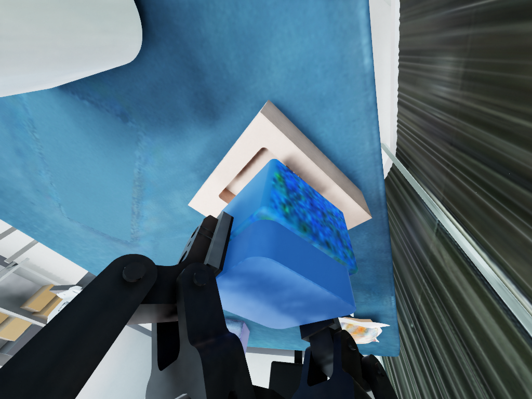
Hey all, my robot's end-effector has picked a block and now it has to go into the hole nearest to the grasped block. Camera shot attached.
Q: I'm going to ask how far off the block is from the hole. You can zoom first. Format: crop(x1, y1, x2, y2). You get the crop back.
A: crop(140, 40, 460, 360)
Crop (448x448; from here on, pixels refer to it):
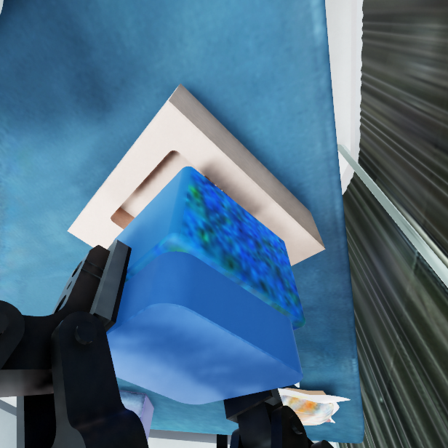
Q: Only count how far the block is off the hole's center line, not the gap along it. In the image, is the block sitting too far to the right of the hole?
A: Yes
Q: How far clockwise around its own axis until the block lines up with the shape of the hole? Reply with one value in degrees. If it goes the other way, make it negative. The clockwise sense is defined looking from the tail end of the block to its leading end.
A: 1
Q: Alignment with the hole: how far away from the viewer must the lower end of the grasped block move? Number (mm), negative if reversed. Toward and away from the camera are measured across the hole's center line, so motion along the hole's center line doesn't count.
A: 6.2
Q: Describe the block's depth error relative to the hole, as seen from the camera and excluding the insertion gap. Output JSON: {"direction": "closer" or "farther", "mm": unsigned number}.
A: {"direction": "closer", "mm": 6.2}
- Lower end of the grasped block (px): (194, 242)
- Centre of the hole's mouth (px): (180, 221)
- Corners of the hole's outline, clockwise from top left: (173, 147), (260, 223), (185, 272), (108, 219)
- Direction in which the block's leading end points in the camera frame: [0.12, -0.65, 0.75]
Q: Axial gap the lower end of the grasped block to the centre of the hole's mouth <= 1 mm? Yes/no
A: No
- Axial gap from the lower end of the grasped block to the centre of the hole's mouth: 22.6 mm
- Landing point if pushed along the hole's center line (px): (198, 216)
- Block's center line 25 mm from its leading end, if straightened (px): (188, 281)
